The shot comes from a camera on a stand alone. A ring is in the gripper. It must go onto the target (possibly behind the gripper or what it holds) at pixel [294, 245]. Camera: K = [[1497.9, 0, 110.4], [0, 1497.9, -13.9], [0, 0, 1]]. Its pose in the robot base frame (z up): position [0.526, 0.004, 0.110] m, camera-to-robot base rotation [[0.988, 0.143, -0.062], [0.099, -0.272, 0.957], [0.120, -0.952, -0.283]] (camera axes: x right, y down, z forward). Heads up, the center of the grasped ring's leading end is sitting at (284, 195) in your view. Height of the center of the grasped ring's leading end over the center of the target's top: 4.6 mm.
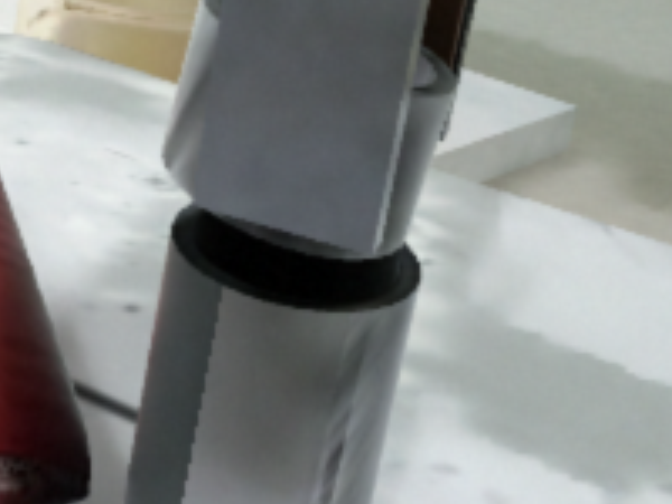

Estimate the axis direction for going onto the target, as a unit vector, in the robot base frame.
[0.00, 0.00, -1.00]

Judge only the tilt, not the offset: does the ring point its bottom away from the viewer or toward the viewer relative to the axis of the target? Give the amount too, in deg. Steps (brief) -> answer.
If it were straight, the ring would be seen about 67° from end-on
It's seen about 69° from end-on
Its tail end leans 69 - 67 = 2° away from the viewer, so its bottom points toward the viewer
So: toward, 2 degrees

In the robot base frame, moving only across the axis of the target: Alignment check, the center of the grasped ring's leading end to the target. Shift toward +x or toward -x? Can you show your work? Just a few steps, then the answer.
Move to the right ≈ 1.8 mm, along [1.00, -0.08, 0.00]
Move away from the viewer ≈ -0.9 mm, along [0.08, 1.00, 0.00]
x: 1.8 × 1.0 + -0.9 × 0.08 = 1.7 mm
So: +x

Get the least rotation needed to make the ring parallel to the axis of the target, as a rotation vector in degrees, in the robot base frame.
[1, -8, 0]

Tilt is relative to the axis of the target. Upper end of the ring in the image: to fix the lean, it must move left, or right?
left

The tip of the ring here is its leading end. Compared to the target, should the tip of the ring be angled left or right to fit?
Right.

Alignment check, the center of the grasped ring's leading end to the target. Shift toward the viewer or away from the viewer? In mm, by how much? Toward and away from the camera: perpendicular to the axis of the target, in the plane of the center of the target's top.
toward, 0.9 mm

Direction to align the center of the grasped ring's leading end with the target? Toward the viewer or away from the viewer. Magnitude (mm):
toward, 0.9 mm

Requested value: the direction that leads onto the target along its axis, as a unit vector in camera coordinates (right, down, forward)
[-0.12, 0.95, 0.28]

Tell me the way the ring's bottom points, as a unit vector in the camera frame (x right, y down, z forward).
[-0.26, 0.93, 0.27]

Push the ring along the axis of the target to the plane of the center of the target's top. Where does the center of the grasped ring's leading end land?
(277, 237)
